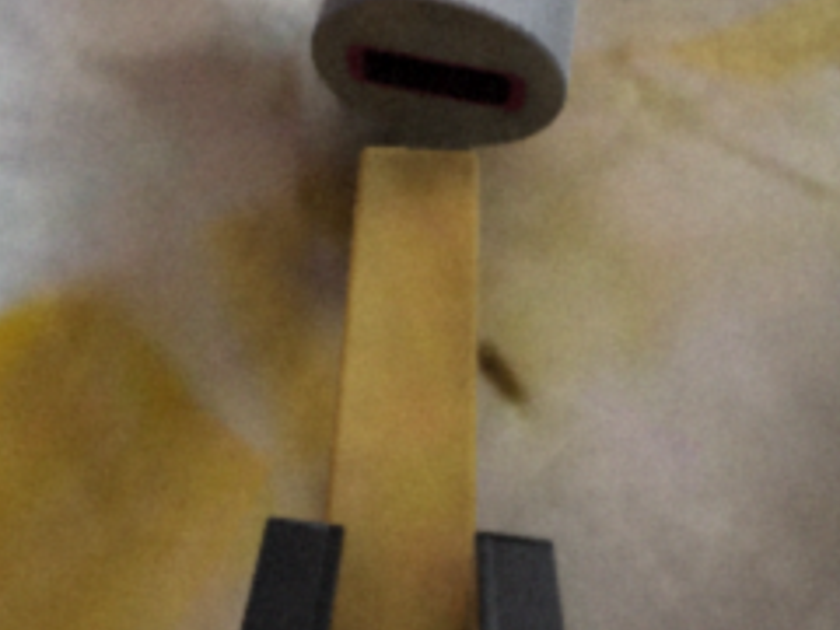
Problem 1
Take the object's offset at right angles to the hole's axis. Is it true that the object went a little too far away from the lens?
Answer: Yes
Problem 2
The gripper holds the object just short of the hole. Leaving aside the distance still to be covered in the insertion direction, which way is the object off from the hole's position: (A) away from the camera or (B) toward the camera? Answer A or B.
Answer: A
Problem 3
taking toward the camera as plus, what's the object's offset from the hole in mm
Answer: -2 mm
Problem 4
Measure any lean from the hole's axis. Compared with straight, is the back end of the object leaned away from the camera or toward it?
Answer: Away from the camera
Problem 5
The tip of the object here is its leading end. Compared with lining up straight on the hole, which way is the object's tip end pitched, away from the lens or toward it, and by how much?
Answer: Toward the lens, 8°
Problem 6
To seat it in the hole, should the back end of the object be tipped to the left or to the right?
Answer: left
